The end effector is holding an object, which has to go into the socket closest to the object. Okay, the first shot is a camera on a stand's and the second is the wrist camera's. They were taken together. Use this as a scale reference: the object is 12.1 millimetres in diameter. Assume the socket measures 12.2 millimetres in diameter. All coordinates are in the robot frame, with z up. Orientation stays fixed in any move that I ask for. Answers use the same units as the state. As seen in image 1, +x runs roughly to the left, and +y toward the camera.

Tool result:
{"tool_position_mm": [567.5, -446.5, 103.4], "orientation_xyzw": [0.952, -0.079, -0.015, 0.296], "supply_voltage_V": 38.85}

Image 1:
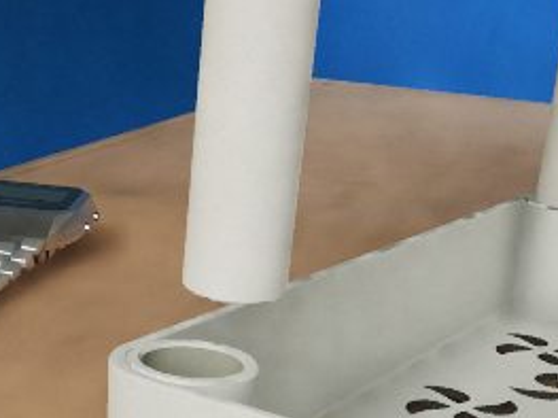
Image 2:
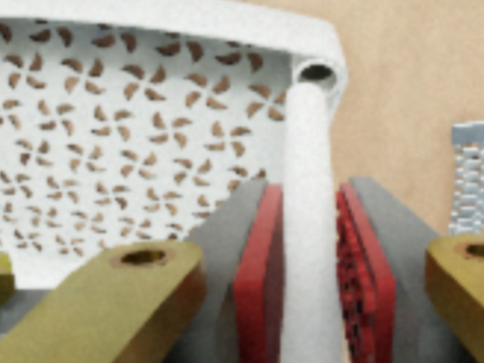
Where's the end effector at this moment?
[567.5, -446.5, 103.4]
